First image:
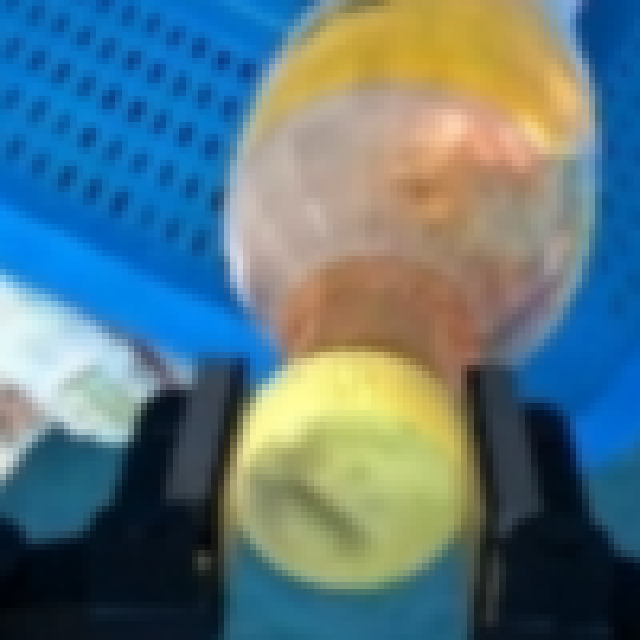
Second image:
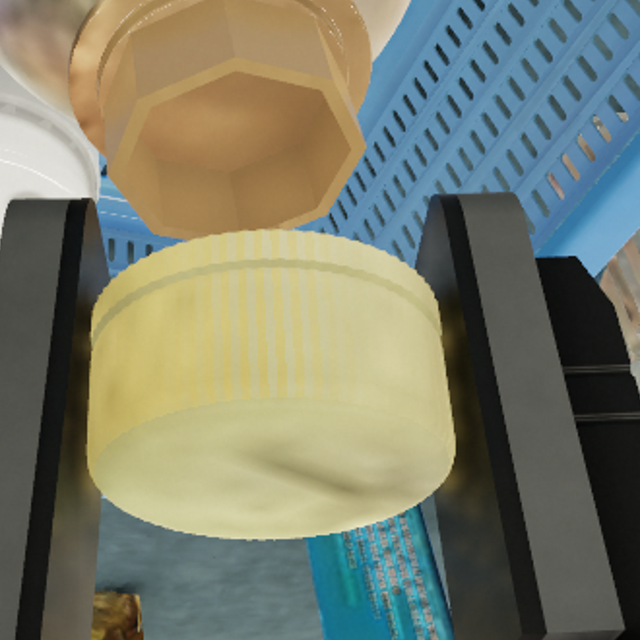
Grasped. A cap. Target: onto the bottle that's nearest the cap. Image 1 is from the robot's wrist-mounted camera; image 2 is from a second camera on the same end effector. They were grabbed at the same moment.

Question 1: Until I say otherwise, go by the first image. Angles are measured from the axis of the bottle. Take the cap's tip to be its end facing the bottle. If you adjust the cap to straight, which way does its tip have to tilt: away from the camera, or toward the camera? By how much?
Toward the camera, 9 degrees

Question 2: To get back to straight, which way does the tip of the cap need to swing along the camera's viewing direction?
Toward the camera

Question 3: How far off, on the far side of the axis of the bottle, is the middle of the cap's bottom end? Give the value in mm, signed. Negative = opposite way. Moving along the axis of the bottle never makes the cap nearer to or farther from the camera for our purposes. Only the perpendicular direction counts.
-5

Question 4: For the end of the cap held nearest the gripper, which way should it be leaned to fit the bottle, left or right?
left

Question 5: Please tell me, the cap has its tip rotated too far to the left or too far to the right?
Too far to the left.

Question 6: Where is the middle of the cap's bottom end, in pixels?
(352, 445)

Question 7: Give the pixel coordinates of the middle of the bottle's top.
(367, 395)

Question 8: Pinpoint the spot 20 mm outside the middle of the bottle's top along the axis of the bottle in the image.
(348, 485)

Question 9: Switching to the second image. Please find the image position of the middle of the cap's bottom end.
(265, 327)

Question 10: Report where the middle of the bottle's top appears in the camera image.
(239, 160)

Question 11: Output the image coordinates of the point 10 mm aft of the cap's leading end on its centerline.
(268, 433)

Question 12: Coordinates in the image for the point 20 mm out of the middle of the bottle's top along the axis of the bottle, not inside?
(271, 324)

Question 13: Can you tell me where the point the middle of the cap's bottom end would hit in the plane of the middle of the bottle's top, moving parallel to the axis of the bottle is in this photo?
(240, 194)

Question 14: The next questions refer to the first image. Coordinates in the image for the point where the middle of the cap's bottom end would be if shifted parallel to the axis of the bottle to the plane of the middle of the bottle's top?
(368, 371)
